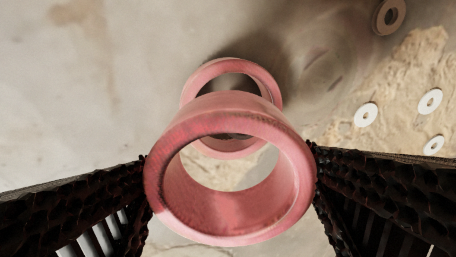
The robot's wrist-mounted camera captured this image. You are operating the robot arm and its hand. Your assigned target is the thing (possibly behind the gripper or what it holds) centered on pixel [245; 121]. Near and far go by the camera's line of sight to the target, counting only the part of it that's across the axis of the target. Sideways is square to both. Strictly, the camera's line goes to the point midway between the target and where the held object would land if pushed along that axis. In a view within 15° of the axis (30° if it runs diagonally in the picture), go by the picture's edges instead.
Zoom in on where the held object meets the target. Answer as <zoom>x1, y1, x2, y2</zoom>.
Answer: <zoom>120, 10, 340, 230</zoom>
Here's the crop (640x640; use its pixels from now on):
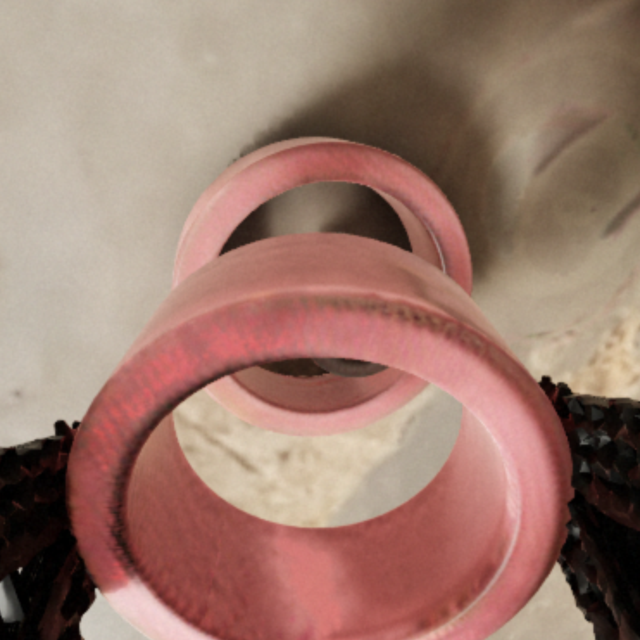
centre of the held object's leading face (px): [317, 416]
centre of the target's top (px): [363, 322]
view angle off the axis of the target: 27 degrees
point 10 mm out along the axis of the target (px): [377, 340]
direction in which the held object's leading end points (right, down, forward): [-0.01, -0.43, 0.90]
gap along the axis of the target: 21.5 mm
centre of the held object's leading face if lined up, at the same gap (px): [396, 364]
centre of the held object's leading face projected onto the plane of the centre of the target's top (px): [297, 366]

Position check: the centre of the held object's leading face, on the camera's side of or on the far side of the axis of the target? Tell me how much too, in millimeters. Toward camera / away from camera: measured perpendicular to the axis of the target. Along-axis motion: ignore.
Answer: far side, 1.5 mm

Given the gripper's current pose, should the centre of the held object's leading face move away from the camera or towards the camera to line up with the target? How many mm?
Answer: towards, 1.5 mm

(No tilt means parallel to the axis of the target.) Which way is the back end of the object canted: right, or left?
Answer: It's canted left.

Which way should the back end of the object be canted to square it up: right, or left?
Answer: It should be canted right.
